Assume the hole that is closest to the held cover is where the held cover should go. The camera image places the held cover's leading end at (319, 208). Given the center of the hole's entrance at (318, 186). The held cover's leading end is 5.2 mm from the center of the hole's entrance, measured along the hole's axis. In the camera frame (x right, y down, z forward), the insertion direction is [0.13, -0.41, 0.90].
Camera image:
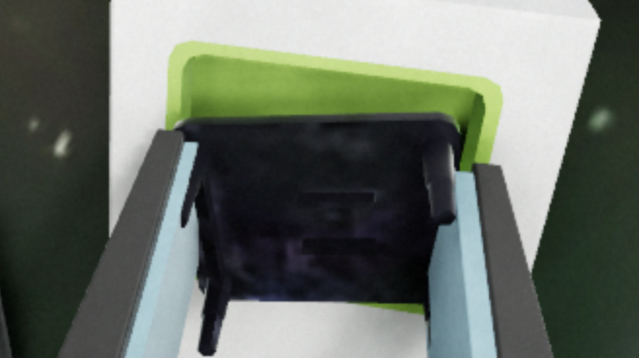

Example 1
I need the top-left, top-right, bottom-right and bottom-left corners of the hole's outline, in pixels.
(182, 51), (490, 90), (441, 307), (172, 267)

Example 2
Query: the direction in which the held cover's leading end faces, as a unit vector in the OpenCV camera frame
[0.11, -0.54, 0.84]

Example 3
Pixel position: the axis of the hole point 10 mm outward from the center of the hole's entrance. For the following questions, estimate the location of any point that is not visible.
(315, 221)

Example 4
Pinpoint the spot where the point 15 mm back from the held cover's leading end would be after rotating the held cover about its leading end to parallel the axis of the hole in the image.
(314, 267)

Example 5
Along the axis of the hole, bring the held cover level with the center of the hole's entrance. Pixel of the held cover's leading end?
(321, 190)

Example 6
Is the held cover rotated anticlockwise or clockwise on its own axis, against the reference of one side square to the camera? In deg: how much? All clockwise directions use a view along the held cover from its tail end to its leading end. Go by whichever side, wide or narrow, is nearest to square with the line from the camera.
Anticlockwise, 7°

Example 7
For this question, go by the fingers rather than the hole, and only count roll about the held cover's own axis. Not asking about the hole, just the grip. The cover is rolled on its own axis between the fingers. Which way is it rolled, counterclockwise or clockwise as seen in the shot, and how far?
Counterclockwise, 9°

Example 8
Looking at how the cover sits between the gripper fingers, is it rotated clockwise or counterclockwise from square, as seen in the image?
Counterclockwise

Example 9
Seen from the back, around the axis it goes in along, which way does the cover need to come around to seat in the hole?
Clockwise

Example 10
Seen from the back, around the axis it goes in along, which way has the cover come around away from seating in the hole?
Counterclockwise

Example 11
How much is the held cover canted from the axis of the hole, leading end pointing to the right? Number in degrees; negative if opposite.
-1

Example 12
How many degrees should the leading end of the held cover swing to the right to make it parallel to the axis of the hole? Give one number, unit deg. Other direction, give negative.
1

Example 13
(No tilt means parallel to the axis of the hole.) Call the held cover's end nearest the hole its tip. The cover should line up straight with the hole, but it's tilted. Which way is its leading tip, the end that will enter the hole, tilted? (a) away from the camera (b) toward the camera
b

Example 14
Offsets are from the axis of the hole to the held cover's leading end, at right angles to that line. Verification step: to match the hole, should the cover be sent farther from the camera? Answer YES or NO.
NO

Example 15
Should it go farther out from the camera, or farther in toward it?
Farther in toward the camera, 0.8 mm.

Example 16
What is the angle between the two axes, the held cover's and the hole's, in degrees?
8°
